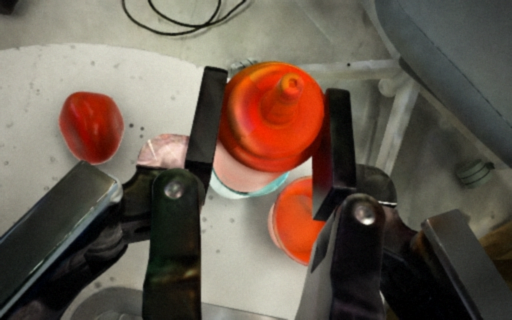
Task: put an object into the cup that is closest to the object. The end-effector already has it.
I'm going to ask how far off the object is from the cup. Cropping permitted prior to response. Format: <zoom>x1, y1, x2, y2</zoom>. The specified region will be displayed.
<zoom>160, 30, 440, 310</zoom>
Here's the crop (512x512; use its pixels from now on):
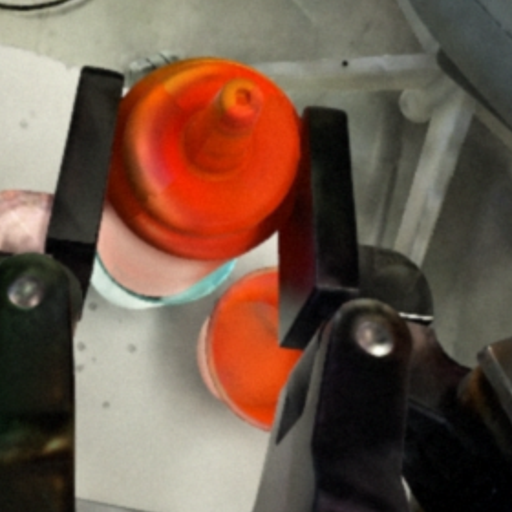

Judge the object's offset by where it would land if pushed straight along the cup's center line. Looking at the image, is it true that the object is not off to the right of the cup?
Yes

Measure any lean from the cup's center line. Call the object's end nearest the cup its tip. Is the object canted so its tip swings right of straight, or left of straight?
Right

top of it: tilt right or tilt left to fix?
right

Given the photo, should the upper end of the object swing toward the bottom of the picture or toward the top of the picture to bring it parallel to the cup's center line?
up

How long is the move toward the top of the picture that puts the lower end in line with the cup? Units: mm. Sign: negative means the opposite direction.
7.1
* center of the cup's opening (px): (167, 229)
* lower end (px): (157, 235)
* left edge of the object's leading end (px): (95, 233)
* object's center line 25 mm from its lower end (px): (168, 227)
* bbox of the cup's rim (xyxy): [93, 159, 237, 300]
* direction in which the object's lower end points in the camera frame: [-0.13, 0.08, 0.99]
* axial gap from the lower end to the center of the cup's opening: 22.9 mm
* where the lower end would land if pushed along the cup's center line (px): (143, 250)
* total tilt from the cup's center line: 8°
